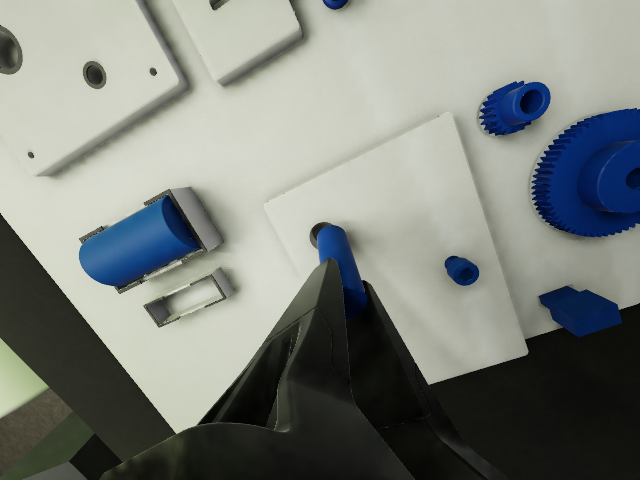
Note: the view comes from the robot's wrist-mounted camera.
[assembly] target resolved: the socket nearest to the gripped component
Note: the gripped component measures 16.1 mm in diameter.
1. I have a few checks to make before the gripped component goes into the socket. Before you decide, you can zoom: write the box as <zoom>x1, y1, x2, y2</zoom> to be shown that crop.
<zoom>260, 170, 390, 300</zoom>
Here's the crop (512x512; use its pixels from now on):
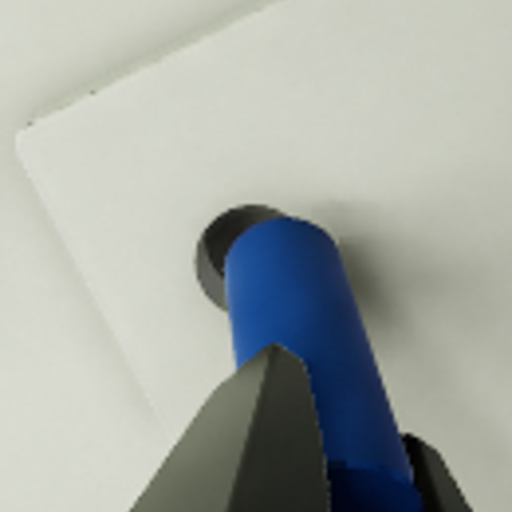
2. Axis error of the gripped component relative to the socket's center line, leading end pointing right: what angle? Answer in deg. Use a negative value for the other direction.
-9
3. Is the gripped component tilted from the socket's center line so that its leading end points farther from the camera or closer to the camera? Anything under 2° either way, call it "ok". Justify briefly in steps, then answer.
Leading end at [282, 267]
30 mm back along its center line: [312, 402]
If it were straight, that would be at [276, 342]
The difference has a component of 59.0 px farther from the camera
At about 8.6 px/mm, that's 59.0 / 8.6 = 6.9 mm
Its back end leans asin(6.9 / 30) = 13° that way, so its leading end points closer to the camera
So: closer
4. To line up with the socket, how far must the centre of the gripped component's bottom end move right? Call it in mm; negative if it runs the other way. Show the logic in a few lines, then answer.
Leading end at [282, 267], socket at [254, 263]
Gap along the axis ≈ 4.7 mm
Pushed straight in, it lands at [283, 259]
Its miss has a component of 27.9 px right
Scale that way ≈ 7.06 px/mm
Offset = 27.9 / 7.06 = 4.0 mm
So: -4.0
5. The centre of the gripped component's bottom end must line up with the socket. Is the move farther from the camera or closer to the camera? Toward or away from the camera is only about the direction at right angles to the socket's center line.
farther
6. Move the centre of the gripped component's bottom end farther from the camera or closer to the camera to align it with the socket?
farther
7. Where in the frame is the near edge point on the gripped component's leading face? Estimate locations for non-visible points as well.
[292, 215]
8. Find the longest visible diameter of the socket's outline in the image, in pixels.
118
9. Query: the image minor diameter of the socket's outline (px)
113
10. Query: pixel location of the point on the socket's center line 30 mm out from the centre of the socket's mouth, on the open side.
[241, 333]
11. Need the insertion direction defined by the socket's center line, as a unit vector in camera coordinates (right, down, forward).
[0.07, -0.27, 0.96]
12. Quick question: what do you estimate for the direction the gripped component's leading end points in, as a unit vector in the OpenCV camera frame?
[-0.07, -0.50, 0.86]
